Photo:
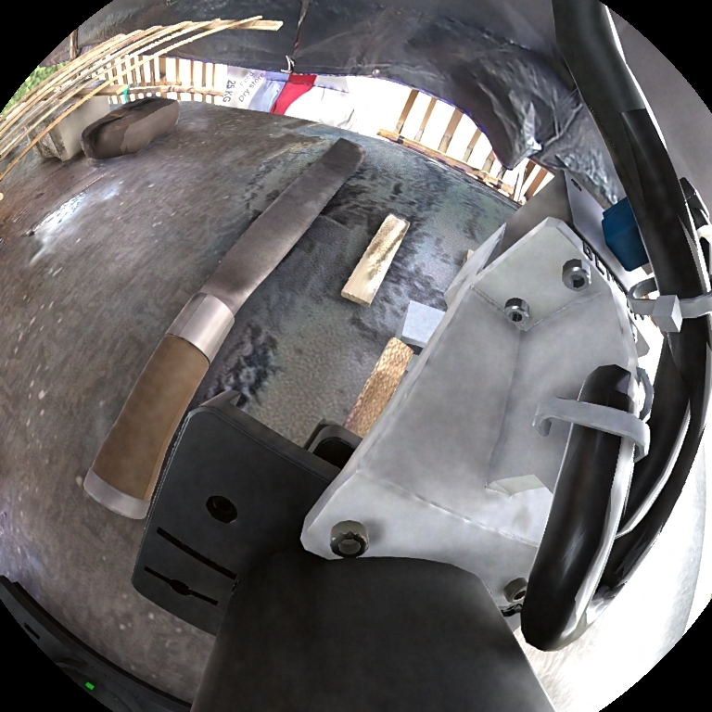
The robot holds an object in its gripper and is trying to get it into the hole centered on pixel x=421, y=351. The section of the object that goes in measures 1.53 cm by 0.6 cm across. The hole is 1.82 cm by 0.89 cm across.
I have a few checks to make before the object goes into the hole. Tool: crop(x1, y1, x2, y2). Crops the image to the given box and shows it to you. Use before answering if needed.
crop(300, 280, 470, 450)
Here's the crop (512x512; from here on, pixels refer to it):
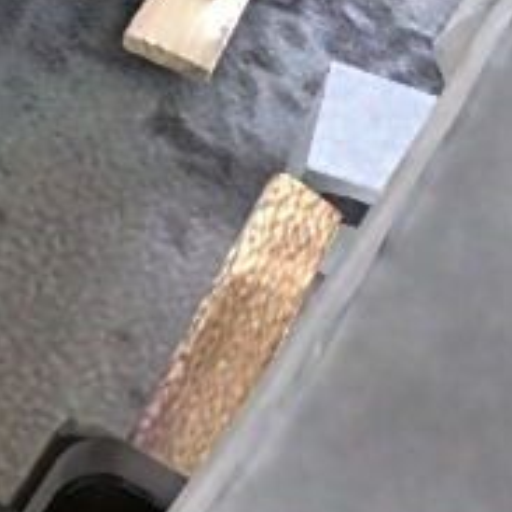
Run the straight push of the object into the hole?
No. Swing the object's tail end 12.4 degrees right and 6.5 degrees towards the camera, pivoting on its leading end. Roll it 19.1 degrees counterclockwise, as seen from its tail end. Shift the object 11.7 mm right and 10.0 mm away from the camera. Then slide it straight in.
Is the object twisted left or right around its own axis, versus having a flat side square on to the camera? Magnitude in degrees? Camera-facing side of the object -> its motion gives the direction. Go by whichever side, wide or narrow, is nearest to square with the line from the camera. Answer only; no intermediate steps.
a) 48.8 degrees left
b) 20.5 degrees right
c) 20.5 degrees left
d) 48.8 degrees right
b
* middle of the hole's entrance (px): (364, 216)
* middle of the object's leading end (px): (307, 196)
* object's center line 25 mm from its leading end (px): (248, 310)
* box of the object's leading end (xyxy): [271, 172, 342, 220]
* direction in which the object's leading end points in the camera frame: [0.47, -0.82, 0.32]
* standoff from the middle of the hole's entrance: 4.6 mm
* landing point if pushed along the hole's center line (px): (312, 176)
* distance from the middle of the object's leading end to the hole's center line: 15.3 mm
